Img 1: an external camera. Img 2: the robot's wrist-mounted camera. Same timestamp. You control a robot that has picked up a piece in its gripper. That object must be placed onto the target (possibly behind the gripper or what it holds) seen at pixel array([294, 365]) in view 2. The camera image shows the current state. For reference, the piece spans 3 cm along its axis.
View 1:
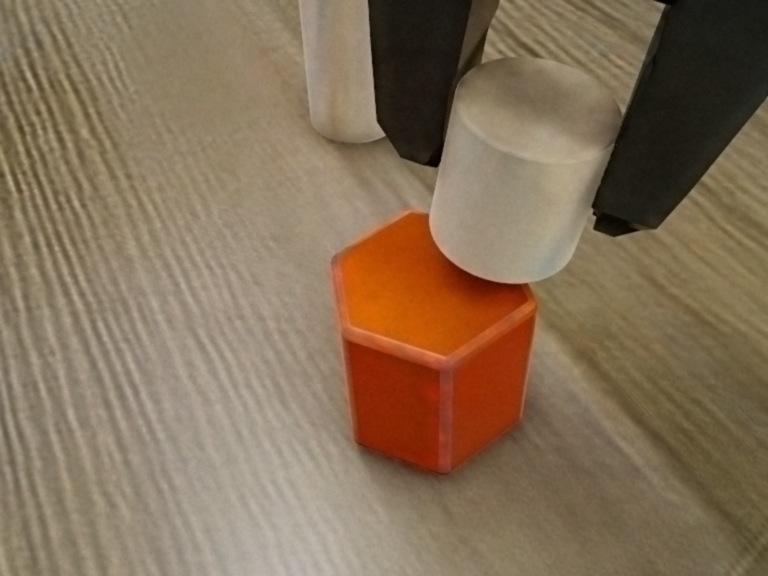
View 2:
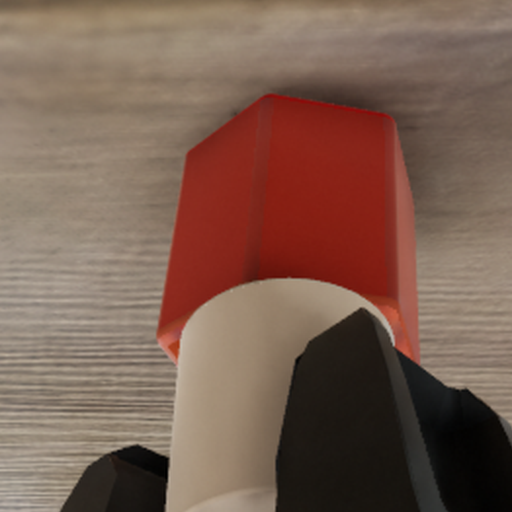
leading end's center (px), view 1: x=502, y=229
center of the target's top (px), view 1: x=430, y=278
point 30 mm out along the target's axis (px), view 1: x=431, y=159
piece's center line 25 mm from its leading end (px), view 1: x=530, y=127
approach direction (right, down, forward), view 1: [0.04, 0.67, 0.74]
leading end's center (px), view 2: x=288, y=348
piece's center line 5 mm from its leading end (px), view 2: x=288, y=378
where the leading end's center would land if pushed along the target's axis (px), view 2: x=290, y=308
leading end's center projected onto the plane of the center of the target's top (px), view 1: x=499, y=253
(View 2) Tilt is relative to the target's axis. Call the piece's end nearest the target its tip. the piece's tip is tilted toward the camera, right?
no
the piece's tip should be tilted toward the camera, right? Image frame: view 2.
yes
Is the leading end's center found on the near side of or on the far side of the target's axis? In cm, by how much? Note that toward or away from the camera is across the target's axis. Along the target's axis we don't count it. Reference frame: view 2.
near side, 1.55 cm
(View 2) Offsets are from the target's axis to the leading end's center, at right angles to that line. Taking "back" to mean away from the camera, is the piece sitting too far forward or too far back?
too far forward
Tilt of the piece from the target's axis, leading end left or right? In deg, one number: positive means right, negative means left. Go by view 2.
-3
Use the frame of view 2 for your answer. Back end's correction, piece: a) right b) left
b
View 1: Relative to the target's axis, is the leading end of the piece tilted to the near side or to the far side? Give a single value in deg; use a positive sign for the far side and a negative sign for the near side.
0
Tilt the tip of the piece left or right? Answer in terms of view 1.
Right
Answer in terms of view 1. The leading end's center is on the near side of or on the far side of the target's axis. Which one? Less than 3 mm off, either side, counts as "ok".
far side
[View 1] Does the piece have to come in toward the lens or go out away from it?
in
